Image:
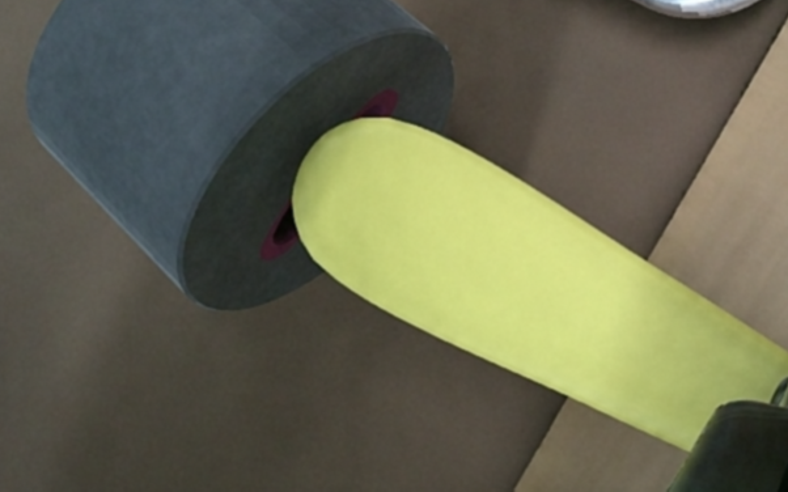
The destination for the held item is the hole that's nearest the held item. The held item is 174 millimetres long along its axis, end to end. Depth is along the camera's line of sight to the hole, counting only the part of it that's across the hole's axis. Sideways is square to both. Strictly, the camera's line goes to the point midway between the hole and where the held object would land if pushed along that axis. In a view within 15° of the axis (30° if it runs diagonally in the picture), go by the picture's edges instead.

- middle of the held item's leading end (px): [304, 162]
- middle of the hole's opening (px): [329, 175]
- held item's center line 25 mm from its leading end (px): [459, 248]
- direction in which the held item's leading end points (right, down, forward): [-0.86, -0.43, 0.28]
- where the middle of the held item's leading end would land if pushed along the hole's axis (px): [289, 148]
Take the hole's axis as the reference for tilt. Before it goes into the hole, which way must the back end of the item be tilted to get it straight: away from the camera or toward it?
The back end must be tilted 3° toward the camera.
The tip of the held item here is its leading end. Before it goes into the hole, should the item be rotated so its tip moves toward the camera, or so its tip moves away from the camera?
It should be rotated so its tip moves away from the camera.
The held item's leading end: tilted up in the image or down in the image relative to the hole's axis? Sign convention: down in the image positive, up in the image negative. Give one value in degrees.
12
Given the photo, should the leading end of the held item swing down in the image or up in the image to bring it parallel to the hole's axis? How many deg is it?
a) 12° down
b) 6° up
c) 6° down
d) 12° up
d
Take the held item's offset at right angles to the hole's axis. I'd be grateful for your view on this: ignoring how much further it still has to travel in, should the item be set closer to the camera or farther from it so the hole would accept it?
farther
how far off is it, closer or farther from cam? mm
closer, 14.2 mm
